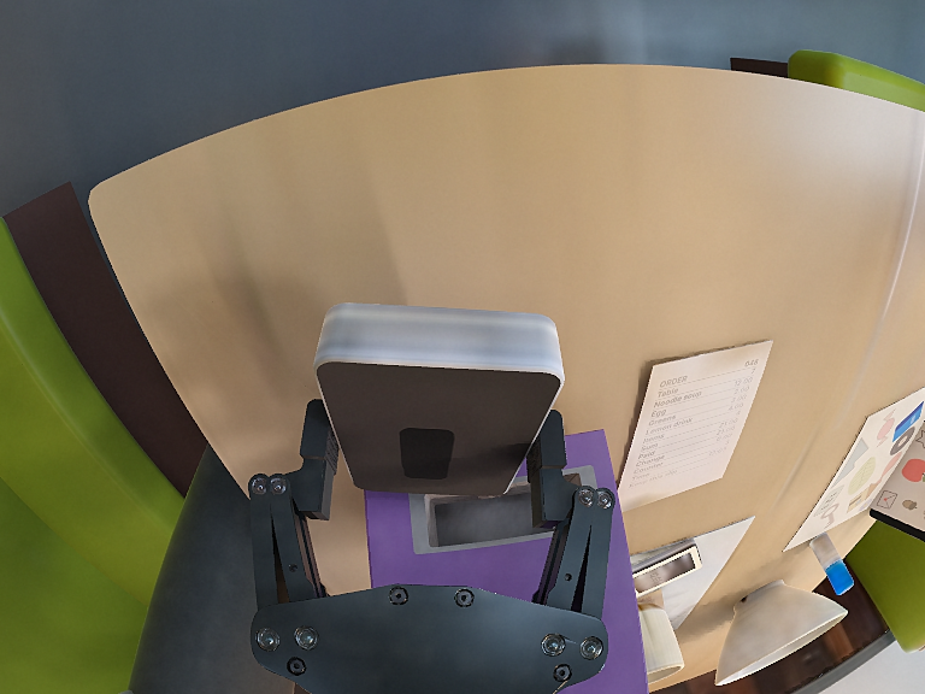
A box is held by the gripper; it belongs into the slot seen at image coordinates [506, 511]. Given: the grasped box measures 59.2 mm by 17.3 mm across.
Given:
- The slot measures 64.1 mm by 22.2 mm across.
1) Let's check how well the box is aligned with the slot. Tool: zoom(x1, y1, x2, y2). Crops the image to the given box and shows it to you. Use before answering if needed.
zoom(200, 160, 660, 620)
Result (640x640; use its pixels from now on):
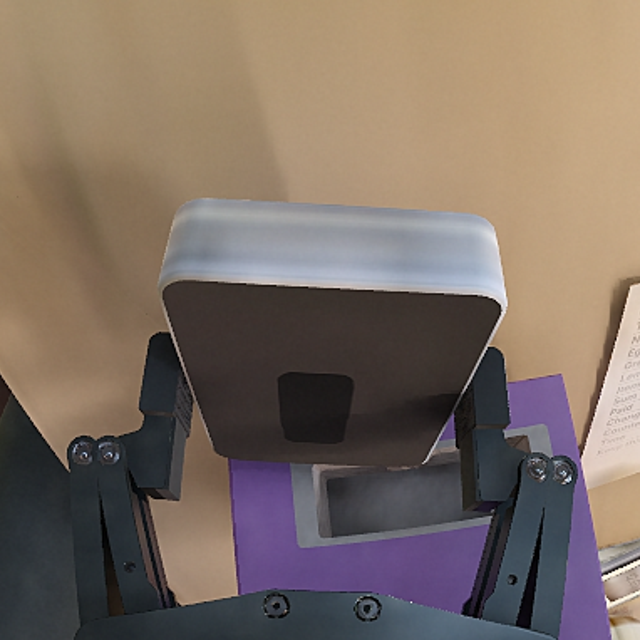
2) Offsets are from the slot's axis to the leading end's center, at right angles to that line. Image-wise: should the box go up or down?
Down
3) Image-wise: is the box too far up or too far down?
Too far up
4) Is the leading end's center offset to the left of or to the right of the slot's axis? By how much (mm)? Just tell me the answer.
29.9 mm left
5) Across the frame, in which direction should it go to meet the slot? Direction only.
right
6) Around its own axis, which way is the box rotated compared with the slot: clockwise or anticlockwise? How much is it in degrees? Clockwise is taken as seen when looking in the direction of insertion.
7° clockwise
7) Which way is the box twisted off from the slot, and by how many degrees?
Clockwise, 7°
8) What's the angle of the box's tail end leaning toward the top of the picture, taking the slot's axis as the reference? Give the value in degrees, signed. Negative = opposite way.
10
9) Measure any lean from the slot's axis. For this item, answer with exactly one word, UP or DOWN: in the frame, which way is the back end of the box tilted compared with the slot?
UP
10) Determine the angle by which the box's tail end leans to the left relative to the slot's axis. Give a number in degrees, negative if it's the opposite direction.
-8
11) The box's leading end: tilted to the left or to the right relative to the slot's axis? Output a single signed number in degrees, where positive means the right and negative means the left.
-8
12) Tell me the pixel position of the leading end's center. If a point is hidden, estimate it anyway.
(320, 437)
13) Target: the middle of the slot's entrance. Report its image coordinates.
(426, 487)
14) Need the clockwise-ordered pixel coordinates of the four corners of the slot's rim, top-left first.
(311, 464), (527, 433), (541, 506), (319, 538)
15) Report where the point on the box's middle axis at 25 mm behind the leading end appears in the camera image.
(323, 401)
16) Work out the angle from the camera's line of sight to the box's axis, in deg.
21
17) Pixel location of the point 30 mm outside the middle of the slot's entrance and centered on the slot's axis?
(431, 474)
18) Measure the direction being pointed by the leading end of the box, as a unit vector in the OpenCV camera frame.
[-0.09, 0.61, 0.79]
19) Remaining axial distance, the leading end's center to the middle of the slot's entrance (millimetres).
Can't tell exactly from nearly end-on: about 0 to 14 mm. A side view would settle it.
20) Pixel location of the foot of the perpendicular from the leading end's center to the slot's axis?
(427, 485)
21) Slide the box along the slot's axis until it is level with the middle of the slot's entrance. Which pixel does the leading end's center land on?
(323, 441)
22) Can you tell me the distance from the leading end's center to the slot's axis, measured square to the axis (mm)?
33.2
